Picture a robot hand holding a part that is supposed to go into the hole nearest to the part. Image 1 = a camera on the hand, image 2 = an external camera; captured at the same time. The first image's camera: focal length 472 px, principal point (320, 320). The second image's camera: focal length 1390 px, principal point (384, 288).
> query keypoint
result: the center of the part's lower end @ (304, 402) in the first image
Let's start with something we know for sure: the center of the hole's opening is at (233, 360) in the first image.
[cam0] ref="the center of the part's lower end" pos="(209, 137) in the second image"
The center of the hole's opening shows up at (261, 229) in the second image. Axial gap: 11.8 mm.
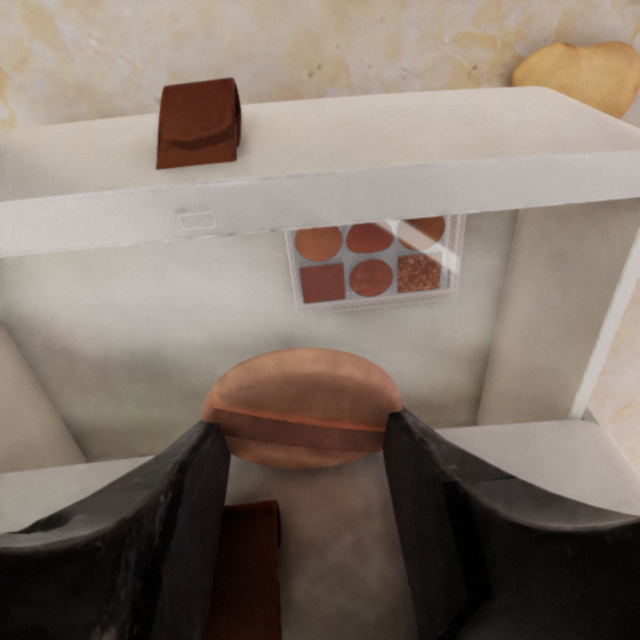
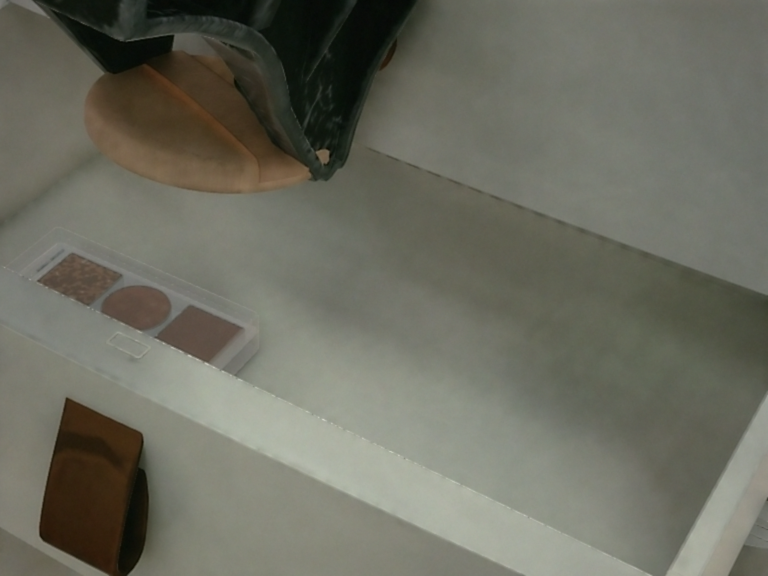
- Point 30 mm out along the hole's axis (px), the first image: (224, 438)
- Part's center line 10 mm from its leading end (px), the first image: (305, 432)
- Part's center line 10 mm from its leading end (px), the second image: (213, 98)
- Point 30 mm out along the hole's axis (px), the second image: (260, 119)
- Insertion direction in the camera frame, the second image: [-0.05, 0.76, 0.65]
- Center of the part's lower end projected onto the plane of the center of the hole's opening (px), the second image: (210, 178)
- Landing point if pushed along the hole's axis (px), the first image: (303, 375)
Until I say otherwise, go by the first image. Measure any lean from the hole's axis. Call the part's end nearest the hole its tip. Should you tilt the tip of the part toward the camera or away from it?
away
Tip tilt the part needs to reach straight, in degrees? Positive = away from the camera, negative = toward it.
+10.8°
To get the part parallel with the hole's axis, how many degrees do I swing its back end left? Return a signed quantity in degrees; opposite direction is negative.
0.3
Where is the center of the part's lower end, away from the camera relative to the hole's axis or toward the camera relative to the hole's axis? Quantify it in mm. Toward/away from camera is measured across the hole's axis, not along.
Away, 5.8 mm
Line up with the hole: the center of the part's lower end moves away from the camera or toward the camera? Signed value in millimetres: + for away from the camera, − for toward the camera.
-5.8
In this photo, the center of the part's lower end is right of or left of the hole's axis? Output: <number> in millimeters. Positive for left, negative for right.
-22.1
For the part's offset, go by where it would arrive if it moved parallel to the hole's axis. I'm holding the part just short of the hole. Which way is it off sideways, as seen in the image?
Right.
